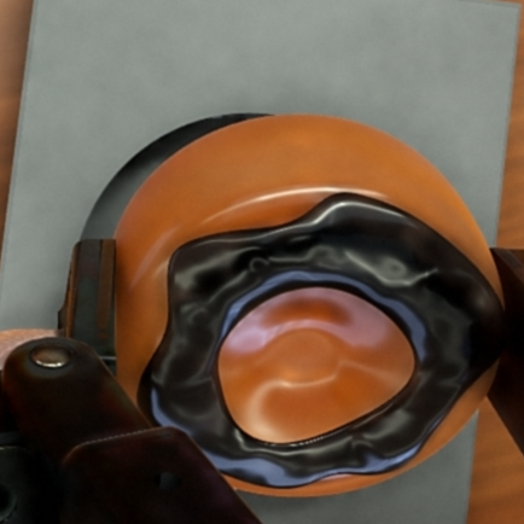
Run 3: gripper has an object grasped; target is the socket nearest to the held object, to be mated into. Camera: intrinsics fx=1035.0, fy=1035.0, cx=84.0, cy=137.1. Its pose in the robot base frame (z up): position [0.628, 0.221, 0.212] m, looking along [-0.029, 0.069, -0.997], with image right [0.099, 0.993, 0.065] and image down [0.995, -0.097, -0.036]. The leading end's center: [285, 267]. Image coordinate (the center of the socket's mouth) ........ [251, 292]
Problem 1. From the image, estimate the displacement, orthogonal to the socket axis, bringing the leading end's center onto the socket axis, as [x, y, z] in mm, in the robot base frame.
[5.5, -2.9, 0.0]
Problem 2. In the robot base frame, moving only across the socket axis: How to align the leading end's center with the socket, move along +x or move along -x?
+x
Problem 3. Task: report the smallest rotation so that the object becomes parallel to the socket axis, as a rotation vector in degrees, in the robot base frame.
[-9, -28, 0]
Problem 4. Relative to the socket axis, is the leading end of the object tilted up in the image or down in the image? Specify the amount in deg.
Up, 28°
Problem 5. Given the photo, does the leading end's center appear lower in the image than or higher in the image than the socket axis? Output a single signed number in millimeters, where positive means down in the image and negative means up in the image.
-5.8
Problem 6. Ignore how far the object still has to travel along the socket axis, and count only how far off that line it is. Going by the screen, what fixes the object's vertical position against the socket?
Bring it lower
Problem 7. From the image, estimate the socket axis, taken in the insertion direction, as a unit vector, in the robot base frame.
[0.00, 0.00, -1.00]
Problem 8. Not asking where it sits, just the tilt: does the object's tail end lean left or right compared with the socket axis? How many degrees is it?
Left, 6°
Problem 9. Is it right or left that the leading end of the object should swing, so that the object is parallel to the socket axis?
Left
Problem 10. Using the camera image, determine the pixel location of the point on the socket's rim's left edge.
[71, 293]
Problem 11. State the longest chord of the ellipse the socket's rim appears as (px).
361 px
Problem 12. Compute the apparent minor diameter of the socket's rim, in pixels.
353 px
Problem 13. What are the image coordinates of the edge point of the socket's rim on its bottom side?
[252, 474]
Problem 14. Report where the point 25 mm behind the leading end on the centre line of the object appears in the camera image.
[308, 363]
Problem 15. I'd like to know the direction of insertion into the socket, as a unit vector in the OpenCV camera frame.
[-0.07, 0.04, 1.00]
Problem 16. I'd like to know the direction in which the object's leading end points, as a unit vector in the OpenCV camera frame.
[0.04, -0.44, 0.90]
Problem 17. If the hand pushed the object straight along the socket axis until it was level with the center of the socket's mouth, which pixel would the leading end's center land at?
[263, 260]
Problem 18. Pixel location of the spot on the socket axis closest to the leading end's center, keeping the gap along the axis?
[272, 303]
